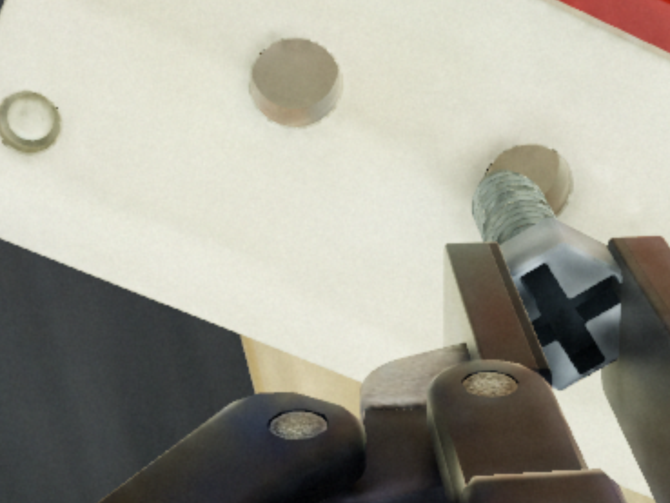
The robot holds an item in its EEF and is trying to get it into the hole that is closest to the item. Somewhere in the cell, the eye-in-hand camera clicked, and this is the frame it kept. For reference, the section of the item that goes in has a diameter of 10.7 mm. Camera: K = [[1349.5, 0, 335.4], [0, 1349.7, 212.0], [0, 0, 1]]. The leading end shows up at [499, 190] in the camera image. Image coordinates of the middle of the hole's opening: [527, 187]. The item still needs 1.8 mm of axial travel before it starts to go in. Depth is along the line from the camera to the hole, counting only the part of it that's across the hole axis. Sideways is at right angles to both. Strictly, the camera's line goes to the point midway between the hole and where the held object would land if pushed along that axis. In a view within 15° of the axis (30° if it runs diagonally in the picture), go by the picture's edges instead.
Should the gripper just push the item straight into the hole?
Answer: No. Tilt the item's back end 2° away from the camera, pivoting on its leading end. Move the item 4.1 mm right and 2.3 mm away from the camera. Then slide it straight in.
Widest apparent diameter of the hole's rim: 89 px
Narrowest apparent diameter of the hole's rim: 80 px
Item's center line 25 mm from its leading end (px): [526, 245]
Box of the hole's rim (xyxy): [484, 145, 571, 227]
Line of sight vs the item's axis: 20°
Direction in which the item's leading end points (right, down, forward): [-0.03, -0.32, 0.95]
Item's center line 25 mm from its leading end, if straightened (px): [528, 251]
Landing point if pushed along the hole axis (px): [498, 186]
